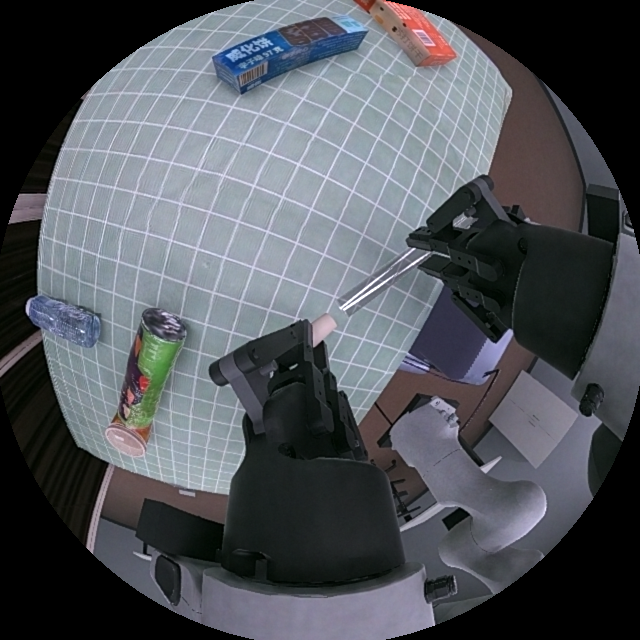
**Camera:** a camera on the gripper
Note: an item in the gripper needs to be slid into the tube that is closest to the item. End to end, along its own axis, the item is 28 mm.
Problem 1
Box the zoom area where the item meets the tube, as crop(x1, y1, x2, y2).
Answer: crop(270, 270, 370, 370)
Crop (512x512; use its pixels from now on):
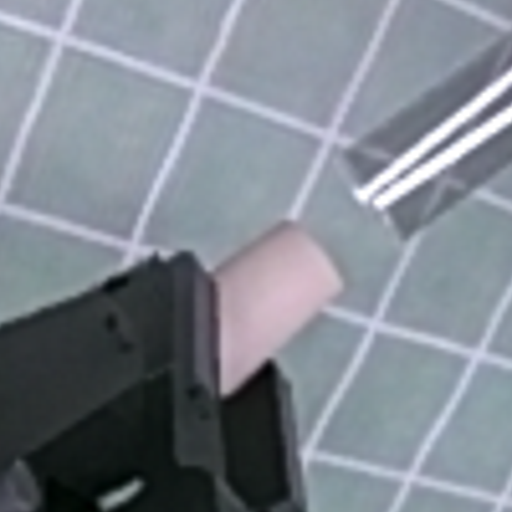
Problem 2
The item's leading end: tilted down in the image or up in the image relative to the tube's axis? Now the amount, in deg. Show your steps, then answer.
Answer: Leading end at (316, 252)
20 mm back along its center line: (225, 325)
If it were straight, that would be at (222, 321)
The difference has a component of 4.9 px down in the image
At about 5.89 px/mm, that's 4.9 / 5.89 = 0.8 mm
Its tail end leans asin(0.8 / 20) = 2° that way, so its leading end points up in the image
=> Up, 2°
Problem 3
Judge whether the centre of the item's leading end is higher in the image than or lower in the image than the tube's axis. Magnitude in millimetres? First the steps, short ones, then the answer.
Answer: Leading end at (316, 252), tube at (365, 202)
Gap along the axis ≈ 11.7 mm
Pushed straight in, it lands at (372, 211)
Its miss has a component of 11.1 px down in the image
Scale that way ≈ 5.85 px/mm
Offset = 11.1 / 5.85 = 1.9 mm
=> Lower, 1.9 mm
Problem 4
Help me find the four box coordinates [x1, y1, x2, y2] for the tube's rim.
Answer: [336, 162, 395, 243]
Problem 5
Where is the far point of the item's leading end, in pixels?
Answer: (311, 255)
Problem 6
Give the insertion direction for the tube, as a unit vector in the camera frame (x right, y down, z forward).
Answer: [0.81, -0.59, -0.02]
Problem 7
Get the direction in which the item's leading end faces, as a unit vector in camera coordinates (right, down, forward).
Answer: [0.78, -0.62, 0.10]
